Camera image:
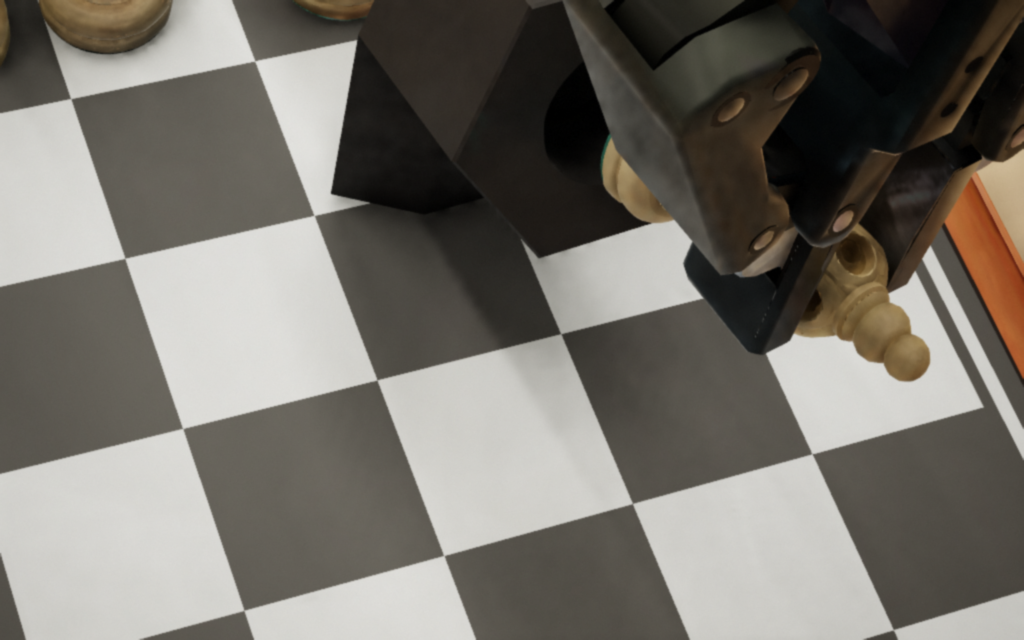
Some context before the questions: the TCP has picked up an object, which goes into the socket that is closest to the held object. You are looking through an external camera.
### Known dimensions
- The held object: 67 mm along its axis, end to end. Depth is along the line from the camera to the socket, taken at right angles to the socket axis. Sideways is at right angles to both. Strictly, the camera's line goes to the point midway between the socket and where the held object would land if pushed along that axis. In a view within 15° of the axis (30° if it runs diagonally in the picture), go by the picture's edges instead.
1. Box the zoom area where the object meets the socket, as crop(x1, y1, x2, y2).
crop(434, 0, 1024, 590)
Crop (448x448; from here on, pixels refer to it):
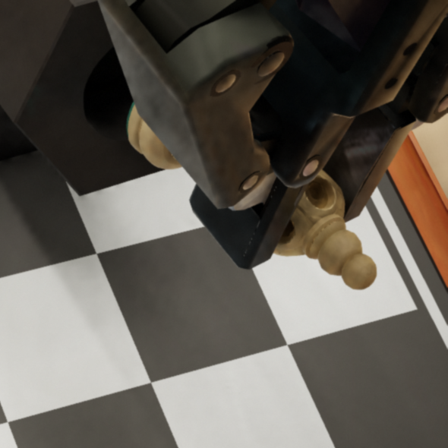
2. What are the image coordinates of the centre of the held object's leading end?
[170, 99]
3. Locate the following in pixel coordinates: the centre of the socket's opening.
[138, 87]
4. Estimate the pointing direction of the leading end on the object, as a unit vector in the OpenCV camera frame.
[-0.60, -0.61, 0.51]
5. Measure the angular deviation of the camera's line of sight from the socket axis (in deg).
43
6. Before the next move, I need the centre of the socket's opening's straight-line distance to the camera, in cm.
43.5 cm
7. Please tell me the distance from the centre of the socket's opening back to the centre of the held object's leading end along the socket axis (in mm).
9.2
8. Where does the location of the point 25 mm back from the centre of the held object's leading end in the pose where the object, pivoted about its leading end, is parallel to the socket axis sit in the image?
[221, 159]
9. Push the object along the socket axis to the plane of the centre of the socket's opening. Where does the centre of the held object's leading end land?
[152, 78]
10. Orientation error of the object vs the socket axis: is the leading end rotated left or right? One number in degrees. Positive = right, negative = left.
-6
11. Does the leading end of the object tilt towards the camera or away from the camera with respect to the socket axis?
towards
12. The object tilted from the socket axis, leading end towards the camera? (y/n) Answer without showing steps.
yes
